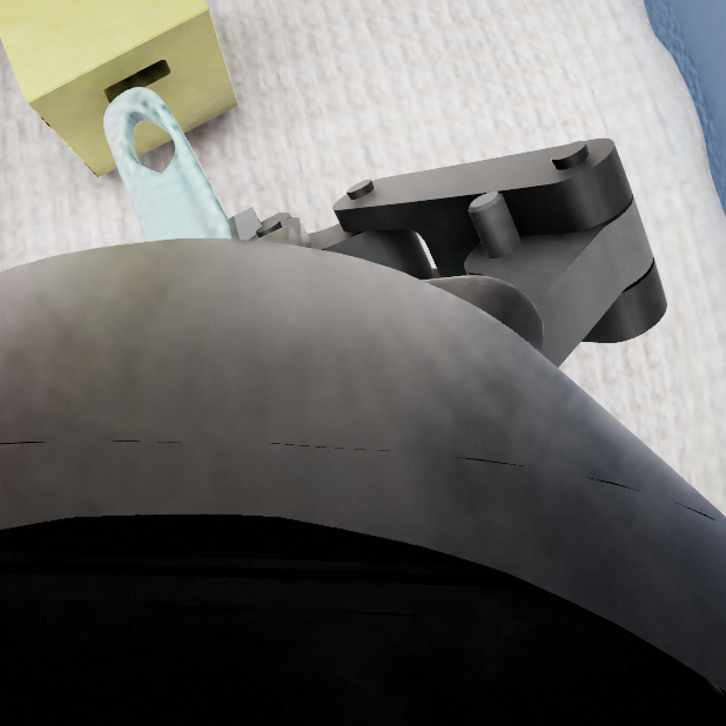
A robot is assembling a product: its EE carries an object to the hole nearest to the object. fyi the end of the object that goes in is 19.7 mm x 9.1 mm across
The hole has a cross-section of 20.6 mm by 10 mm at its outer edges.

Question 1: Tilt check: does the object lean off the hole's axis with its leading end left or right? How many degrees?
1° right
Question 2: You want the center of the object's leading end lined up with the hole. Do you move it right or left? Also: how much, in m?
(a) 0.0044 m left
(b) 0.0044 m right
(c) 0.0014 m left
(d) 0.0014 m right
b
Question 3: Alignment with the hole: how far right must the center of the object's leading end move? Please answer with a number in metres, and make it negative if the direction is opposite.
0.0044
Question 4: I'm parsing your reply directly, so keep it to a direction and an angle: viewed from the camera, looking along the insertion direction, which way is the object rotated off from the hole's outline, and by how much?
counterclockwise 3°
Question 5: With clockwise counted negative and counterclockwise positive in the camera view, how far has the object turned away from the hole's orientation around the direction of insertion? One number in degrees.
+3°
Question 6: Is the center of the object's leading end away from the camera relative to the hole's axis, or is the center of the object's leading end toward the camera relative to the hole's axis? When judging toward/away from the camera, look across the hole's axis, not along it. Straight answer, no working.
toward
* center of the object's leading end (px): (127, 96)
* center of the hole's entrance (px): (137, 81)
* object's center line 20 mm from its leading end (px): (155, 155)
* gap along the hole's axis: 0.0063 m
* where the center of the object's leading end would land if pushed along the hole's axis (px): (119, 79)
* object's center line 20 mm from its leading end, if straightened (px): (156, 155)
